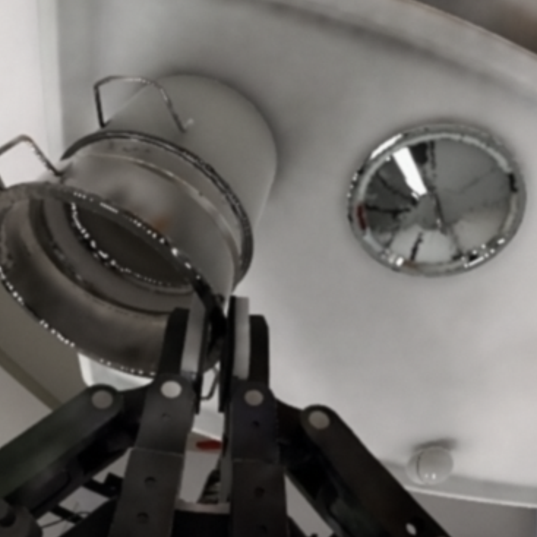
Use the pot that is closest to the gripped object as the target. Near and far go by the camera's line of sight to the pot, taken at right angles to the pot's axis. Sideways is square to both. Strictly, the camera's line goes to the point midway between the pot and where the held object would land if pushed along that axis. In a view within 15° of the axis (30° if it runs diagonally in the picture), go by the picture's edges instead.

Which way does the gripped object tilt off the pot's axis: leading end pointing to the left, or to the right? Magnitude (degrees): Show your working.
Leading end at [147, 222]
30 mm back along its center line: [114, 271]
If it were straight, that would be at [115, 272]
The difference has a component of 1.2 px to the left
At about 2.68 px/mm, that's 1.2 / 2.68 = 0.4 mm
Its tail end leans asin(0.4 / 30) = 1° that way, so its leading end points to the right
Final answer: Right, 1°
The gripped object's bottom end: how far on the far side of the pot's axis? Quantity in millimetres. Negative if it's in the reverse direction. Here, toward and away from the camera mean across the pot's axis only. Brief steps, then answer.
Leading end at [147, 222], pot at [145, 228]
Gap along the axis ≈ 3.5 mm
Pushed straight in, it lands at [150, 216]
Its miss has a component of 13.0 px nearer to the camera
Scale that way ≈ 1.55 px/mm
Offset = 13.0 / 1.55 = 8.4 mm
Final answer: -8.4
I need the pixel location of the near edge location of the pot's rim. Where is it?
[189, 160]
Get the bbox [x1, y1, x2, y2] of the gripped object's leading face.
[66, 137, 240, 288]
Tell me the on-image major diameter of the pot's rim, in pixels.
204 px
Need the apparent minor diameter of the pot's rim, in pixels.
136 px
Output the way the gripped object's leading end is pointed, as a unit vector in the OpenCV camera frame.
[0.34, -0.61, 0.72]
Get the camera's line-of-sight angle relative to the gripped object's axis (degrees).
48°
